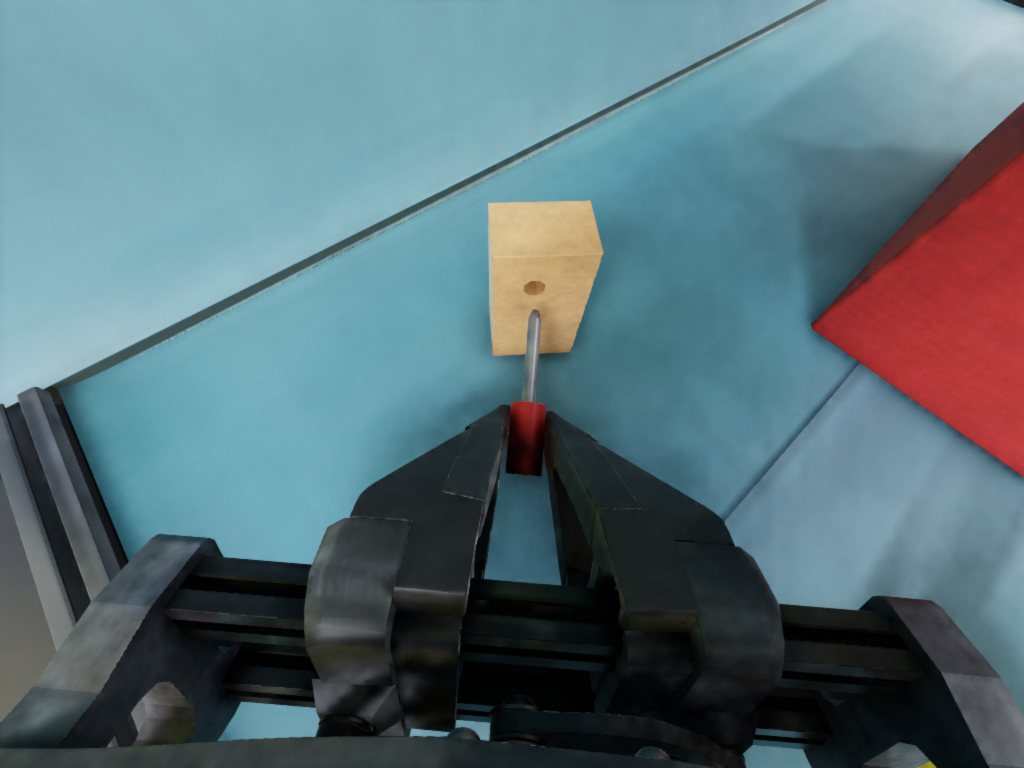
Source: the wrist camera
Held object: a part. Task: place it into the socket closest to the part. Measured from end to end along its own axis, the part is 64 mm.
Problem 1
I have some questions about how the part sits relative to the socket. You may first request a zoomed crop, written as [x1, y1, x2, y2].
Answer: [450, 260, 590, 400]
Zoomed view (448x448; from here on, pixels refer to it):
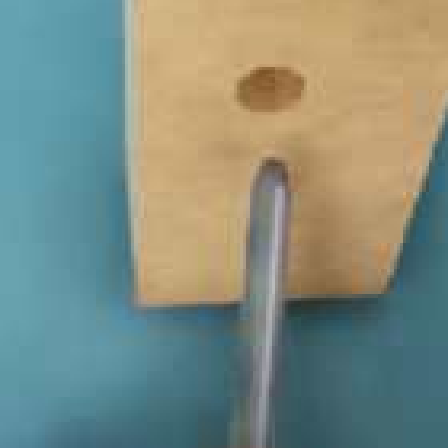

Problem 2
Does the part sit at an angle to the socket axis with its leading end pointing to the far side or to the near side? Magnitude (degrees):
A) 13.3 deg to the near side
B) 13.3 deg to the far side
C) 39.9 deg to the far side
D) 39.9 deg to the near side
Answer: A

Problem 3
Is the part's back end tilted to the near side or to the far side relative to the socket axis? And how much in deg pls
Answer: far side, 13.3 deg

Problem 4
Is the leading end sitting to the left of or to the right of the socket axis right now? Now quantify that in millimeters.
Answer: left, 0.7 mm

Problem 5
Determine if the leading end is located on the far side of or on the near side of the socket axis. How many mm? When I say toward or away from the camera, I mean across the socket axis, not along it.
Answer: far side, 4.8 mm

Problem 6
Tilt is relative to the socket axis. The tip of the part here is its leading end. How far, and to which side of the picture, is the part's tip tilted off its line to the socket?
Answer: 11.3° to the right

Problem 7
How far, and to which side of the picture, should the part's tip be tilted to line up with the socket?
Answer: 11.3° to the left

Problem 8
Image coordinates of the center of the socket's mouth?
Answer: (269, 90)

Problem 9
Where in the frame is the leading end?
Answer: (273, 160)

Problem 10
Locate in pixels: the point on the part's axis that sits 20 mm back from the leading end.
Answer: (261, 315)

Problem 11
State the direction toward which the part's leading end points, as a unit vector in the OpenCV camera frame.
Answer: [0.08, -0.98, 0.20]

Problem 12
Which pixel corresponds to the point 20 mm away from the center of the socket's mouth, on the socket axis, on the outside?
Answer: (288, 225)

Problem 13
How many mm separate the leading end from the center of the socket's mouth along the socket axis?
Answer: 7.1 mm

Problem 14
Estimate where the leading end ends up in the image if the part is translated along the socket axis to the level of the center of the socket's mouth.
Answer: (267, 115)

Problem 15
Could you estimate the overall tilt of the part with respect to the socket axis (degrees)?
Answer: 17.4 deg
